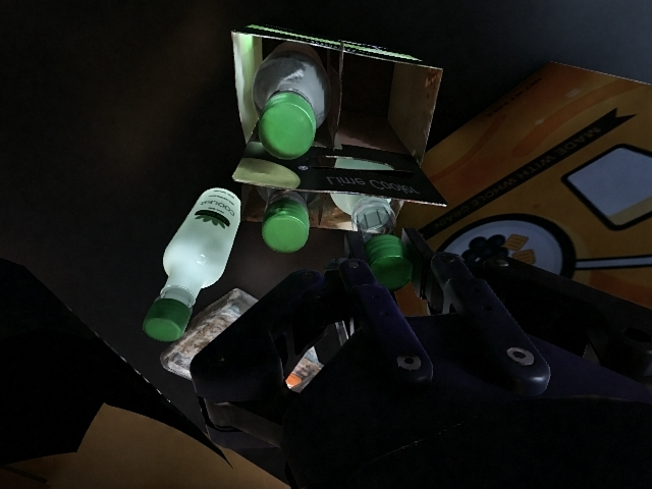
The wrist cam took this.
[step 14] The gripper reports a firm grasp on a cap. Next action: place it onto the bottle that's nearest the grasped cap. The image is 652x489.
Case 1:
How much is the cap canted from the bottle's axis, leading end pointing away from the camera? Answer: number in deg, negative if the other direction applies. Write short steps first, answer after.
If it were straight, the cap would be seen about 39° from end-on
It's seen about 40° from end-on
Its back end leans 40 - 39 = 1° away from the camera, so its leading end points towards the camera
Answer: -1
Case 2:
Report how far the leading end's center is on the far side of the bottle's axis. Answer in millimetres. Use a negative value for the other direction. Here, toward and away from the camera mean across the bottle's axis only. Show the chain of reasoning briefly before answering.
Leading end at x=382, y=253, bottle at x=378, y=238
Gap along the axis ≈ 8.4 mm
Pushed straight on, it lands at x=379, y=244
Its miss has a component of 5.3 px away from the camera
Scale that way ≈ 1.46 px/mm
Offset = 5.3 / 1.46 = 3.6 mm
Answer: 3.6
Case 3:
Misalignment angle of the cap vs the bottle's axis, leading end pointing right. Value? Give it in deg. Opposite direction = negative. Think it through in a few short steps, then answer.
Leading end at x=382, y=253
10 mm back along its center line: x=386, y=265
If it were straight, that would be at x=385, y=265
The difference has a component of 0.3 px right
At about 2.01 px/mm, that's 0.3 / 2.01 = 0.1 mm
Its back end leans asin(0.1 / 10) = 1° that way, so its leading end points left
Answer: -1
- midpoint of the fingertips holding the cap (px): x=380, y=246
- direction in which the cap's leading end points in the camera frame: [-0.06, -0.60, 0.80]
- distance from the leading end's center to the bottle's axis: 3.7 mm
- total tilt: 2°
